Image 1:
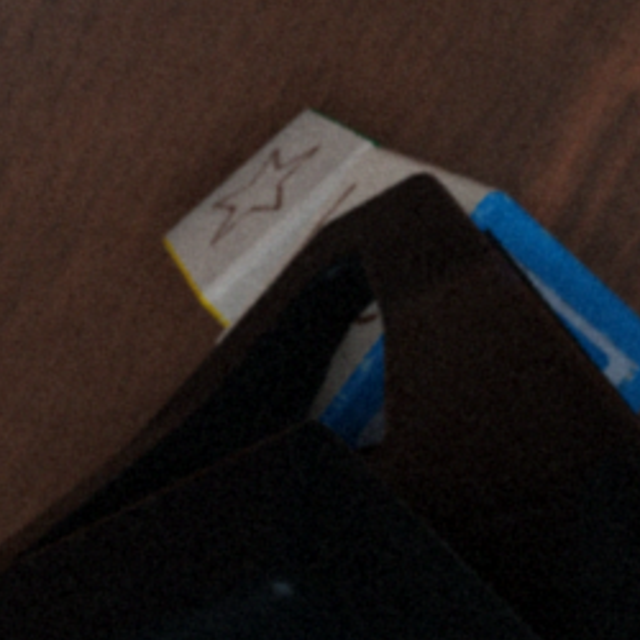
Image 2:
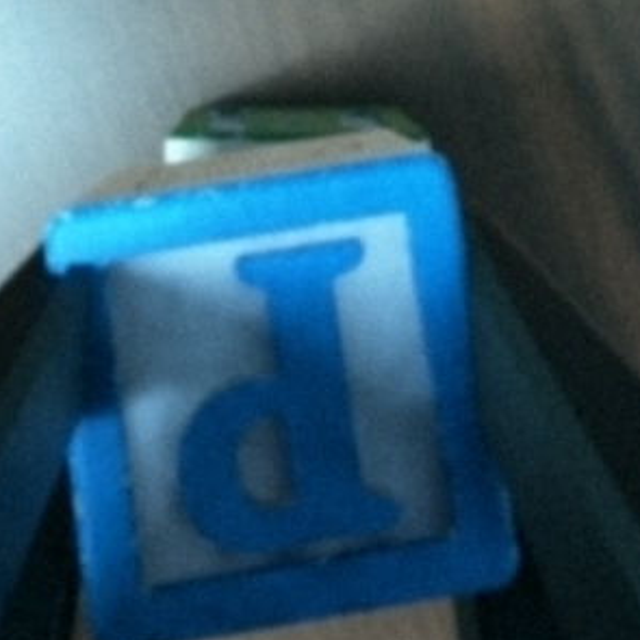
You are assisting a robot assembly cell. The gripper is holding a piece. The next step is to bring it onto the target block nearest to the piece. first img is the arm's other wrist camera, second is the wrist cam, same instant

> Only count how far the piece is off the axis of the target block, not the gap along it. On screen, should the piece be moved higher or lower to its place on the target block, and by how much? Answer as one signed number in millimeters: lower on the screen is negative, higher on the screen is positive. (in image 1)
-2.1 mm
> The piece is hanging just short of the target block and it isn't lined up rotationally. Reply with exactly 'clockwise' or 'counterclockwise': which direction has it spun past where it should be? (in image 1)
counterclockwise
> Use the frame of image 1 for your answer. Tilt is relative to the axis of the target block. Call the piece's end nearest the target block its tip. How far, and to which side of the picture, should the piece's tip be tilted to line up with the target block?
3° to the right
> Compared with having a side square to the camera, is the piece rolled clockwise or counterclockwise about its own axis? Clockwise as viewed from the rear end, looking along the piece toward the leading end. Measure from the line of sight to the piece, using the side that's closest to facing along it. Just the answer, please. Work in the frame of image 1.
Clockwise
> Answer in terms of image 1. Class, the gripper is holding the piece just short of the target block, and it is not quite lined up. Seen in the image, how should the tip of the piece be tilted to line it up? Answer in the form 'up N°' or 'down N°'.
up 2°
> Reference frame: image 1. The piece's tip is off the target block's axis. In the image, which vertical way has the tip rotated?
Down
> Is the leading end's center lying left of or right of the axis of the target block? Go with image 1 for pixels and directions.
Left
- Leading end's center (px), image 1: [380, 312]
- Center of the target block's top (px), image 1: [361, 296]
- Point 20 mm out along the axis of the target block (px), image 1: [419, 351]
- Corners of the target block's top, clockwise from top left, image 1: [197, 303], [377, 137], [503, 291], [345, 447]
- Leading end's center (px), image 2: [275, 300]
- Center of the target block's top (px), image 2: [297, 271]
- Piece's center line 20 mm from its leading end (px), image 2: [276, 356]
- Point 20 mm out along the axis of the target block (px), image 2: [303, 327]
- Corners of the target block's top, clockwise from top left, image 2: [165, 132], [429, 132], [433, 412], [161, 413]
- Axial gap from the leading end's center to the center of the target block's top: 11.5 mm
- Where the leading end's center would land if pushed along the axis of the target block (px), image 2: [274, 270]
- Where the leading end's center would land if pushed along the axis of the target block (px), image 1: [349, 283]
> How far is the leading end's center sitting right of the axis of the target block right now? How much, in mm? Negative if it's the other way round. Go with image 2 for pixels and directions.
-2.6
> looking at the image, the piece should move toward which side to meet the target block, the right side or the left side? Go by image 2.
the right side
